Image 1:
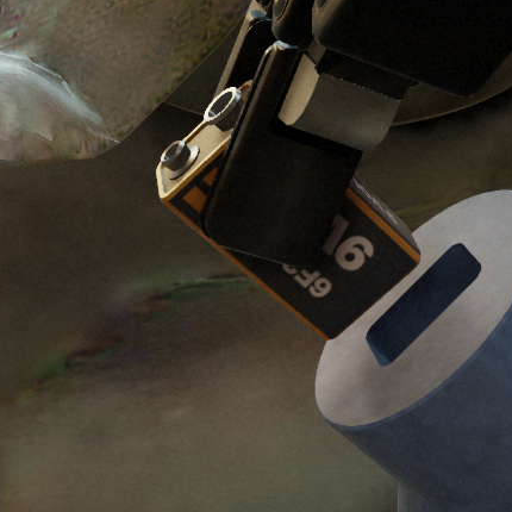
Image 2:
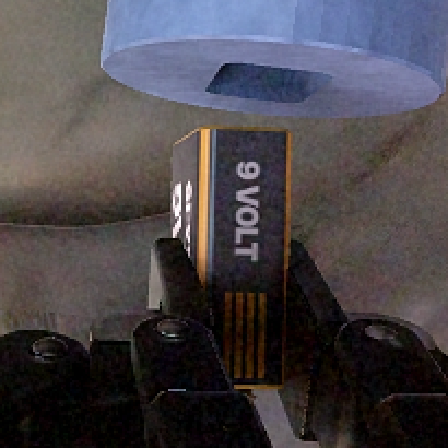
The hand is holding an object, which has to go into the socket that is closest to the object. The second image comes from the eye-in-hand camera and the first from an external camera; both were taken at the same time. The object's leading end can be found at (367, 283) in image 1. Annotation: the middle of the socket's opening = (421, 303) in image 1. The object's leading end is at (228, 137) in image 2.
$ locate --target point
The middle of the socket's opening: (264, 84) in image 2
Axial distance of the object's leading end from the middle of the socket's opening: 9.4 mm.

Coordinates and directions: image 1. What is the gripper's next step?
Swing the object's back end 6 degrees away from the camera, pivoting on its leading end. Twist it 7 degrees counterclockwise, as seen from its back end. Shift the object 4.4 mm up in the image and 5.0 mm towards the camera. Then push it straight in.
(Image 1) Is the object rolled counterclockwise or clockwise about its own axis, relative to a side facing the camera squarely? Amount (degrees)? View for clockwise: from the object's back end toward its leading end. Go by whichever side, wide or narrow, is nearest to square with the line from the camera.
clockwise, 13 degrees
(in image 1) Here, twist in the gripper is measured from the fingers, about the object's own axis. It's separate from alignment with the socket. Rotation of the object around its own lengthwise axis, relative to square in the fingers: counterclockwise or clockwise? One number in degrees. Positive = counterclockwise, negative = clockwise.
-5
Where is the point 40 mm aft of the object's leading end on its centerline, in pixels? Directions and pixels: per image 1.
(226, 155)
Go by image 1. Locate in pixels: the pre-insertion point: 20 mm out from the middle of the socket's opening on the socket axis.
(353, 239)
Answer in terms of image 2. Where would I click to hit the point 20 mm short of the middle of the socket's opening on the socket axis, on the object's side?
(250, 194)
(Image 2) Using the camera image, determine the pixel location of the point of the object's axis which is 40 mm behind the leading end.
(223, 352)
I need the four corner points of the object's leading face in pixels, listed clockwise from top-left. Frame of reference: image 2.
(169, 144), (201, 124), (297, 128), (252, 147)
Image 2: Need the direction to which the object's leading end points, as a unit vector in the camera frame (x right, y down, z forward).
[0.03, -1.00, 0.01]
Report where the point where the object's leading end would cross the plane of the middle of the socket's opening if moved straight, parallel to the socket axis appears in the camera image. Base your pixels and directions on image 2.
(235, 86)
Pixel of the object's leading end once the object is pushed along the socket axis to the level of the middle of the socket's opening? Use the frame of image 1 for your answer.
(399, 312)
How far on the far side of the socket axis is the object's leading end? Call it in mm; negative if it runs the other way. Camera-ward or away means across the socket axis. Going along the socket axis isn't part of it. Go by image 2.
4.1
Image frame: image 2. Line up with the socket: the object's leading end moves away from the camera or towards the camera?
towards
